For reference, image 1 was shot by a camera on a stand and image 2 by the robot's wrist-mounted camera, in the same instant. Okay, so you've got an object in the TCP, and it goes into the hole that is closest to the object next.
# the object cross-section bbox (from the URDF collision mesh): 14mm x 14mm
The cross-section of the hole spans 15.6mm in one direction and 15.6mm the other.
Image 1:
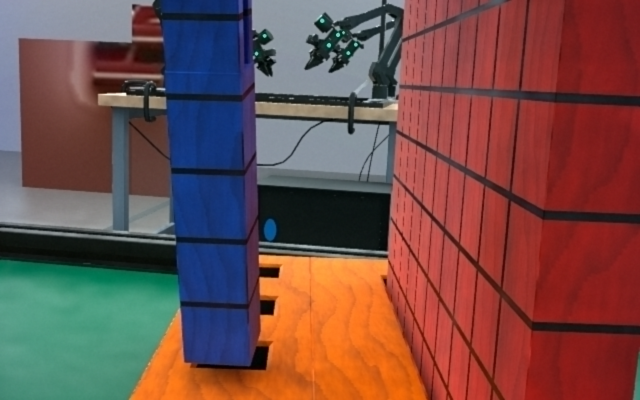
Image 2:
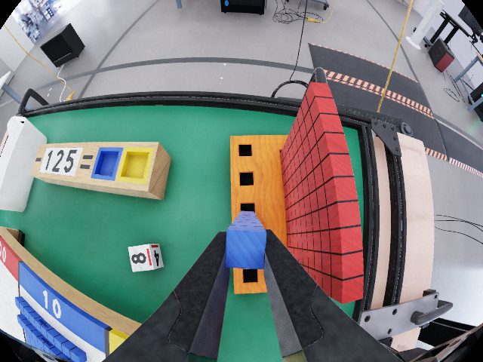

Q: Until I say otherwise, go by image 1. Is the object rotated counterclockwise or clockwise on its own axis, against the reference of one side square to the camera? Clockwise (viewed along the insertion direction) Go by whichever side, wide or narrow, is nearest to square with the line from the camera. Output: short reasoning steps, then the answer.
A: Across its lower end, its midline runs from (191, 345) to (255, 348)
Square to the camera, that would run from (190, 349) to (256, 344)
So it's rolled about 13° clockwise
Answer: clockwise

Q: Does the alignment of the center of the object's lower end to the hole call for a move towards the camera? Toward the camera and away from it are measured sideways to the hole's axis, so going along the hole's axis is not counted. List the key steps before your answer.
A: Lower end at (223, 347), hole at (234, 353)
Gap along the axis ≈ 5.0 mm
Pushed straight in, it lands at (223, 369)
Its miss has a component of 15.3 px towards the camera
Scale that way ≈ 1.78 px/mm
Offset = 15.3 / 1.78 = 8.6 mm
Answer: no

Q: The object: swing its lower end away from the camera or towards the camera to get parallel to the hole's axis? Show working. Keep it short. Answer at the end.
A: If it were straight, the object would be seen about 68° from end-on
It's seen about 58° from end-on
Its rear end leans 68 - 58 = 10° towards the camera, so its lower end points away from the camera
Answer: towards

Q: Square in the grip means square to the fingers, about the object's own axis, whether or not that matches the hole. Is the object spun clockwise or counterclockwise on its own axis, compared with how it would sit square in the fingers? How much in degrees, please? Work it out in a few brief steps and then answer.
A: Across its lower end, its midline runs from (191, 345) to (255, 348)
Square in the fingers, that would run from (191, 347) to (256, 346)
So it's rolled about 6° clockwise
Answer: 6 deg clockwise
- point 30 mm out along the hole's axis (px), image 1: (237, 226)
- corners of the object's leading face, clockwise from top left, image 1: (199, 328), (261, 331), (250, 367), (183, 363)
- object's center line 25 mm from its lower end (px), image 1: (219, 240)
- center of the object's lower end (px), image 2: (247, 217)
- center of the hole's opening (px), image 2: (247, 210)
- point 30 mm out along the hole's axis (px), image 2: (249, 205)
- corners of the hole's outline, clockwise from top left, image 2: (240, 203), (255, 202), (255, 217), (240, 217)
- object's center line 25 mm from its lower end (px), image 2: (247, 220)
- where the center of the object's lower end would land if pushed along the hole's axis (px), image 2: (246, 218)

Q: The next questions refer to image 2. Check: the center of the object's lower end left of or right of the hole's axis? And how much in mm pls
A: 1.1 mm left

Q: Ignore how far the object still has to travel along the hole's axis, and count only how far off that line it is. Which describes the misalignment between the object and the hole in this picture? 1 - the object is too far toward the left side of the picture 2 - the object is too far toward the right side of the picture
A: 1
